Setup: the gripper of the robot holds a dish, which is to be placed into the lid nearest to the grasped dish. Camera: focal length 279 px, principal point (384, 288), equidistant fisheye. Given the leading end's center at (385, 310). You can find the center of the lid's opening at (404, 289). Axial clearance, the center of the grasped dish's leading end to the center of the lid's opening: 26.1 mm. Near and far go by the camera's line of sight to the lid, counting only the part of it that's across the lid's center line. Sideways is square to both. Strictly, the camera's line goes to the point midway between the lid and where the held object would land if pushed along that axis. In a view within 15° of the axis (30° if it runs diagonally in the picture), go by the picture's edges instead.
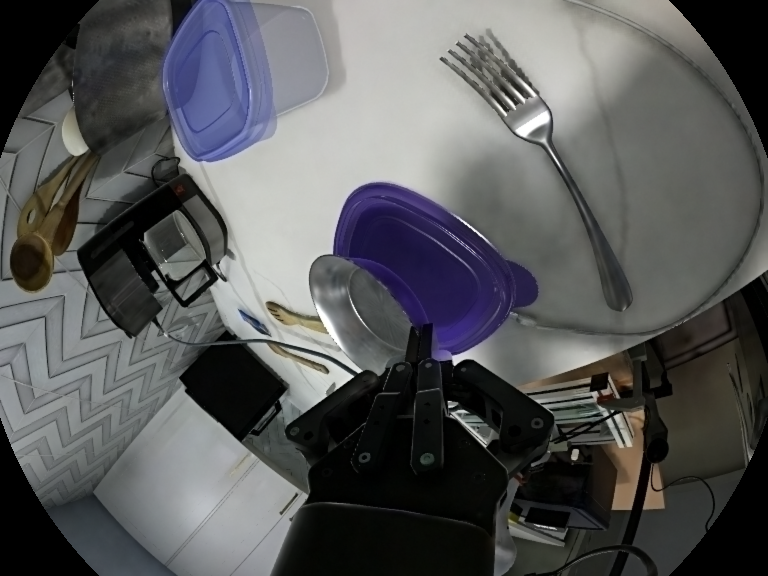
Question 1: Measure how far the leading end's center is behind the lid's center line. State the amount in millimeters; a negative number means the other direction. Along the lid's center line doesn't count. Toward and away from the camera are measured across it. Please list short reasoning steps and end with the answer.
Leading end at (385, 310), lid at (404, 289)
Gap along the axis ≈ 26.1 mm
Pushed straight in, it lands at (400, 291)
Its miss has a component of 4.1 px away from the viewer
Scale that way ≈ 0.68 px/mm
Offset = 4.1 / 0.68 = 6.0 mm
Answer: 6.0
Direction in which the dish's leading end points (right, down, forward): [0.67, -0.49, 0.56]
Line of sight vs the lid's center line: 52°
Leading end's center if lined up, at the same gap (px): (389, 309)
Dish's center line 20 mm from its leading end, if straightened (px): (372, 326)
